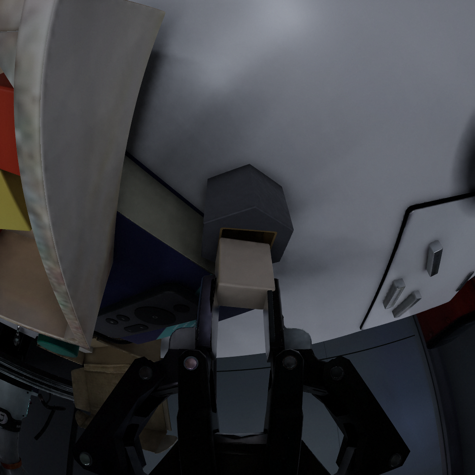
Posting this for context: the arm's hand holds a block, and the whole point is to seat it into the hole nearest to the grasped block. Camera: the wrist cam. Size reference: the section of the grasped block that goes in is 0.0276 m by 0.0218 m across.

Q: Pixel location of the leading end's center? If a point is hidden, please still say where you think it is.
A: (241, 252)

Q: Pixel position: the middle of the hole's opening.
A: (245, 244)

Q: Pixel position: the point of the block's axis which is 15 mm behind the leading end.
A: (241, 274)

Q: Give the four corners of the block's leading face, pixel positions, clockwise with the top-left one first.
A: (219, 236), (270, 243), (260, 266), (215, 261)

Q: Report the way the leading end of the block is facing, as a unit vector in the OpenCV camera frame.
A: [0.02, -0.73, 0.68]

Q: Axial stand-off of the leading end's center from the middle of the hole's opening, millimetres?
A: 4.3 mm

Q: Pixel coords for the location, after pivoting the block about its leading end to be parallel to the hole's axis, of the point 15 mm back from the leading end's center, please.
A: (242, 275)

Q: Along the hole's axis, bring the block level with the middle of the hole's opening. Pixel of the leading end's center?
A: (241, 246)

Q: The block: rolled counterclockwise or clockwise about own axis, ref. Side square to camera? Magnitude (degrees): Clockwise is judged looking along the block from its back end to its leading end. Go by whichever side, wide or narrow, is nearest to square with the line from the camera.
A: 10 degrees clockwise

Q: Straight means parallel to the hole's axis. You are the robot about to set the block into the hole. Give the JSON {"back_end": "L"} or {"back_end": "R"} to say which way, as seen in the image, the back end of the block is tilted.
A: {"back_end": "L"}

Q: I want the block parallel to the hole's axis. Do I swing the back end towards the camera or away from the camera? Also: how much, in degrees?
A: 1 degree away

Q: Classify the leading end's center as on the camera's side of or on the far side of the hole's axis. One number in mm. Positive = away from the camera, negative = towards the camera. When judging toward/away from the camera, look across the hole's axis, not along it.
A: +1.5

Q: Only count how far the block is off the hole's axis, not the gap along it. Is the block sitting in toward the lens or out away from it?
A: out

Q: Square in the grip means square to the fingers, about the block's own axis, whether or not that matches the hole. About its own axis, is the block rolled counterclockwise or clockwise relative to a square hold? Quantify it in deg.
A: 12 degrees clockwise

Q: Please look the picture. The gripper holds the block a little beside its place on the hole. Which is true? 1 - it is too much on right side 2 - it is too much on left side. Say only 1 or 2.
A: 2

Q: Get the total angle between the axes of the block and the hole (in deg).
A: 3
